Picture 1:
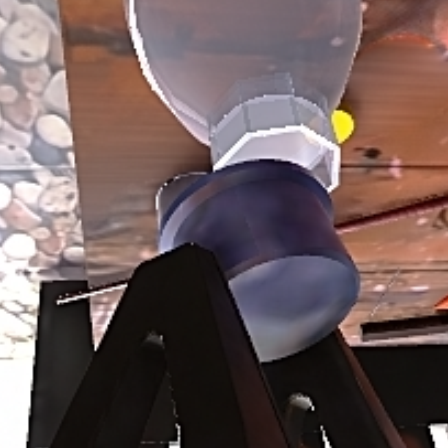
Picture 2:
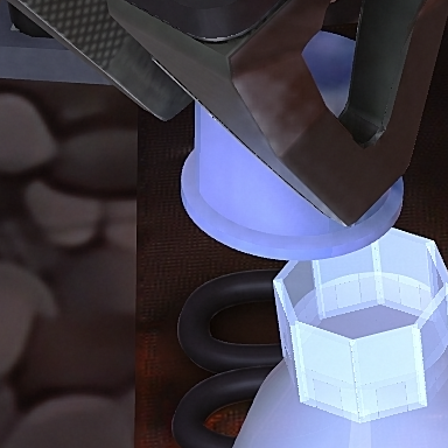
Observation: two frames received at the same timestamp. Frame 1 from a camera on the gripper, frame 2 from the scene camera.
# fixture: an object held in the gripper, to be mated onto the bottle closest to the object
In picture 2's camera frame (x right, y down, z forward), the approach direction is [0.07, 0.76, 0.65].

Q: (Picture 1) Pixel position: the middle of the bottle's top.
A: (277, 176)

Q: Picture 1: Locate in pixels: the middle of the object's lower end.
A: (245, 229)

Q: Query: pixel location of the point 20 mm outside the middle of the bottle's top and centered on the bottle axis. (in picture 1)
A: (293, 252)

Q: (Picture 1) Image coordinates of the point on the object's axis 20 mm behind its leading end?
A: (277, 314)

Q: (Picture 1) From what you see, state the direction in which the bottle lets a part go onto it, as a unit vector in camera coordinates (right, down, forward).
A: [-0.10, -0.80, 0.60]

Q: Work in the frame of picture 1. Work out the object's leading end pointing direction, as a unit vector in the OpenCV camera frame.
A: [-0.25, -0.74, 0.62]

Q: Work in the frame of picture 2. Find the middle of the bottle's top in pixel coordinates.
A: (363, 283)

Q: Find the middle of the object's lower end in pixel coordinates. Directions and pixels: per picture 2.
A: (292, 192)

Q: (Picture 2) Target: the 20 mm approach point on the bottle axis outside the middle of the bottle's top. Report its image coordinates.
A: (352, 183)

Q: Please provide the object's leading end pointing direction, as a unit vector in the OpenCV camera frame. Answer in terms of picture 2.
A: [-0.07, 0.81, 0.59]

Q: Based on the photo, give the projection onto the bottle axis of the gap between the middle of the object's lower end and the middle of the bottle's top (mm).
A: 16.9 mm

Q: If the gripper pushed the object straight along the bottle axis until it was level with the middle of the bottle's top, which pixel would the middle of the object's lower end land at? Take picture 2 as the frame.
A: (302, 275)

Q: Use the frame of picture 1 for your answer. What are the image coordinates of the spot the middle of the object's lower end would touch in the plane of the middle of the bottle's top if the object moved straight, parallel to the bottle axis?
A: (235, 165)

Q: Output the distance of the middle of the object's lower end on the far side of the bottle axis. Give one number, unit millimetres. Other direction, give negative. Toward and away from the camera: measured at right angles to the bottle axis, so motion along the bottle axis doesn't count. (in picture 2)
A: 3.2

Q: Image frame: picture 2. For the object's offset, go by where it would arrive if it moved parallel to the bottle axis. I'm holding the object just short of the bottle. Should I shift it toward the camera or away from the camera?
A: I should shift it toward the camera.

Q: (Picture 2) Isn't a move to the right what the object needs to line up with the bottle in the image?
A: Yes

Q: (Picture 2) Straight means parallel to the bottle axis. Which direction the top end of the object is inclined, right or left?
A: It is inclined to the right.

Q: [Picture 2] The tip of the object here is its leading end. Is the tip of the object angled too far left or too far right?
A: Too far left

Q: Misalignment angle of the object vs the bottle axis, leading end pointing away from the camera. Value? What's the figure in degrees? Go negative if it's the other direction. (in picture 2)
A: -4

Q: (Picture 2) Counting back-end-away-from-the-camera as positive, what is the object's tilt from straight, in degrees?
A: 4 degrees

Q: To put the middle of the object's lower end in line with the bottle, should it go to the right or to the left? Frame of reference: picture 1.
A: right
